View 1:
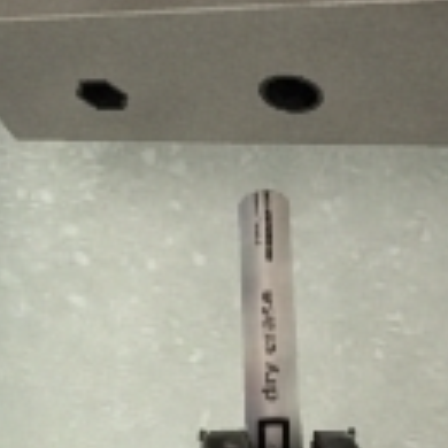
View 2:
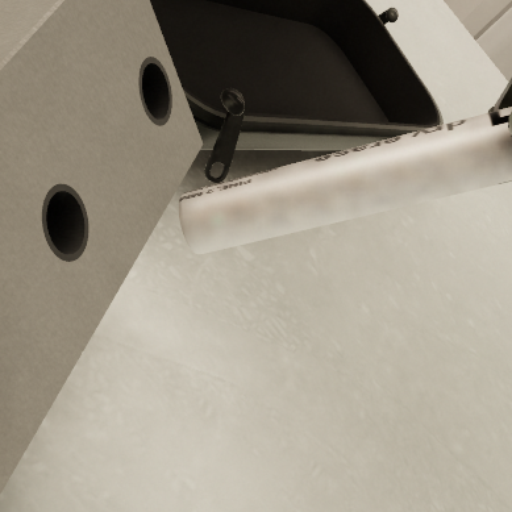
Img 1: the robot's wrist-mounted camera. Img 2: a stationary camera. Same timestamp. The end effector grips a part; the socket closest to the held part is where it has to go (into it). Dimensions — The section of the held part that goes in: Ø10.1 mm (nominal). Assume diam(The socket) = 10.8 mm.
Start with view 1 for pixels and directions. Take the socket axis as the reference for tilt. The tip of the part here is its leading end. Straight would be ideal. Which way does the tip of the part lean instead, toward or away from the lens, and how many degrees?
Away from the lens, 6°
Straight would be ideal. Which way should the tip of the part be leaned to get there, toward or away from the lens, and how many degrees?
Toward the lens, 6°
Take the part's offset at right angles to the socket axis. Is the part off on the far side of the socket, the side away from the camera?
Yes
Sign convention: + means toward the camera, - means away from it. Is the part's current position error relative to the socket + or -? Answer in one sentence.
The error is -.
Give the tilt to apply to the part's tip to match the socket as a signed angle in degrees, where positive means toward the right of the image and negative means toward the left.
+13°
